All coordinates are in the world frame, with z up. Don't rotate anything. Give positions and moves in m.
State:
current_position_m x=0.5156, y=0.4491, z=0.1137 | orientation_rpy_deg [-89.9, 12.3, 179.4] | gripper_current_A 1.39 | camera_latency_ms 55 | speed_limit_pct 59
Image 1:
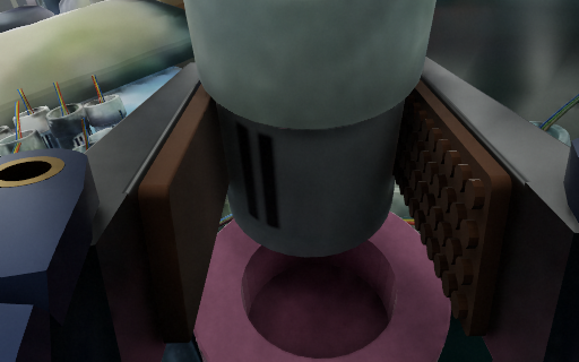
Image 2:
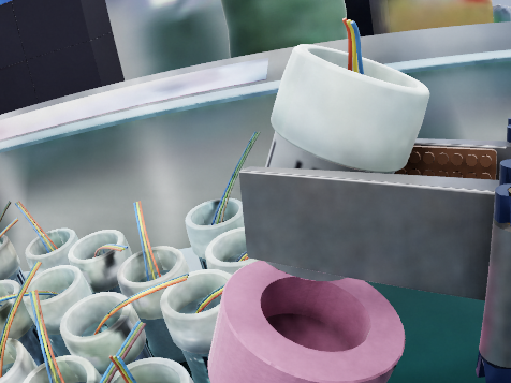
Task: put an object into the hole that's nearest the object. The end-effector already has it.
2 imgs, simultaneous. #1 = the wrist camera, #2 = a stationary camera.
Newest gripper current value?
1.39 A

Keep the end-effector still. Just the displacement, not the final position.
x=0.0000, y=0.0000, z=0.0000
